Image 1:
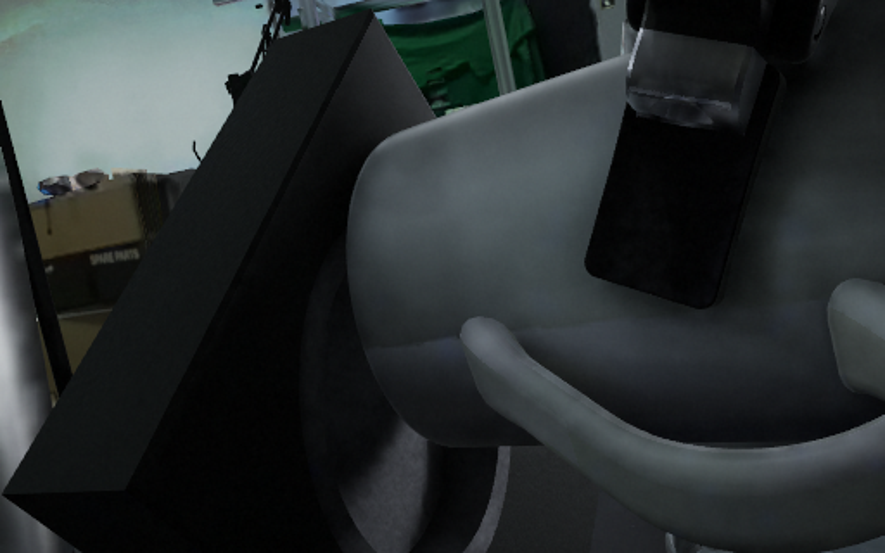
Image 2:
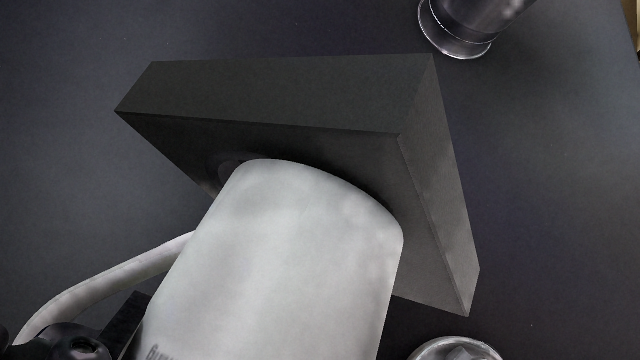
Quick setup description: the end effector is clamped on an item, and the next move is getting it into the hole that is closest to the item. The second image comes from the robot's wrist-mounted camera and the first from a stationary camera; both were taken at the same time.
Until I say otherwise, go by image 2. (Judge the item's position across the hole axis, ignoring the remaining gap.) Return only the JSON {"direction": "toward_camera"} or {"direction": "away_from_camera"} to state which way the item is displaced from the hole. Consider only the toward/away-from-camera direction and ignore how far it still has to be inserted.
{"direction": "toward_camera"}

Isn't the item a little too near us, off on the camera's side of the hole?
Yes

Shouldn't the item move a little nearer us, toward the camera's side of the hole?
No

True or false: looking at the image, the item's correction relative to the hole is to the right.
False

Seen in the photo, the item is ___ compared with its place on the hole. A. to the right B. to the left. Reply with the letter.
A

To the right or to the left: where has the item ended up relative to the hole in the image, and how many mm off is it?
To the right, 9.9 mm
